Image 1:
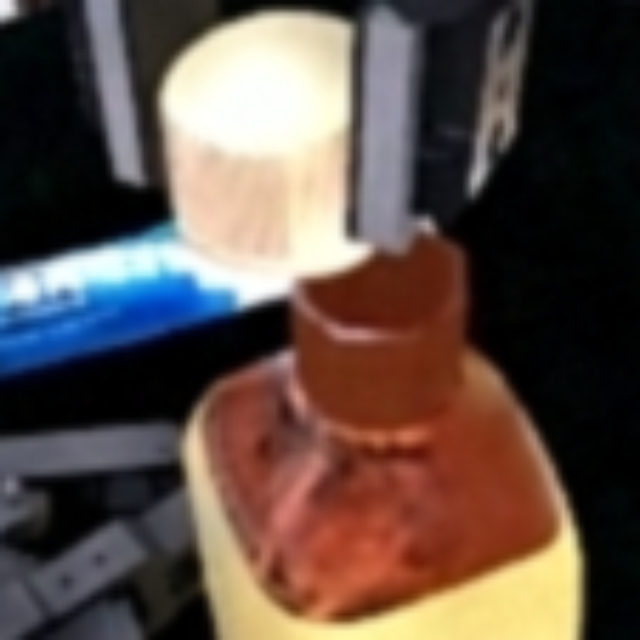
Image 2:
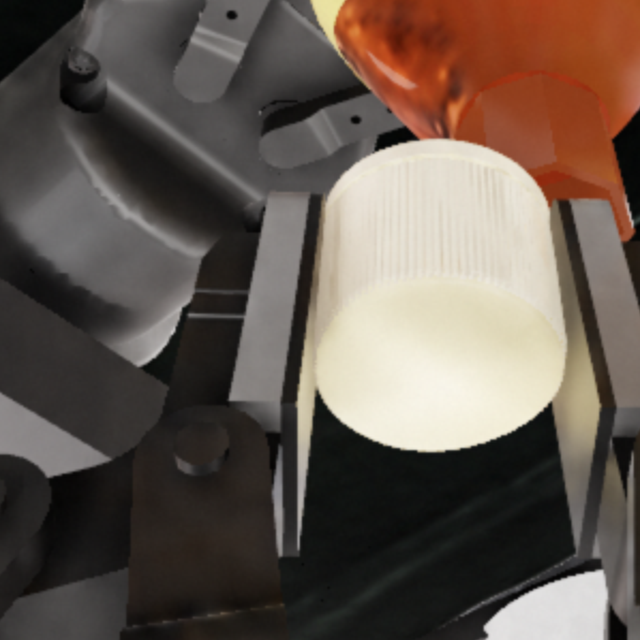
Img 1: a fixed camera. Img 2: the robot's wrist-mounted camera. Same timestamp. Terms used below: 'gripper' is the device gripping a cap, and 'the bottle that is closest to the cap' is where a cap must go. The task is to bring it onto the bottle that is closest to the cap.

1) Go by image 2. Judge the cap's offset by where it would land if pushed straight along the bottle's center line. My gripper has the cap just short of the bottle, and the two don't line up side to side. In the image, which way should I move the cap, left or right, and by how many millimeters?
Right, 14.9 mm
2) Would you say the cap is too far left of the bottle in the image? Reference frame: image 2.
Yes
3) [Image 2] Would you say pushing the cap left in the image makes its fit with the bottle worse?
Yes
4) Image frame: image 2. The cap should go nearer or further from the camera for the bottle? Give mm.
Further, 6.6 mm.
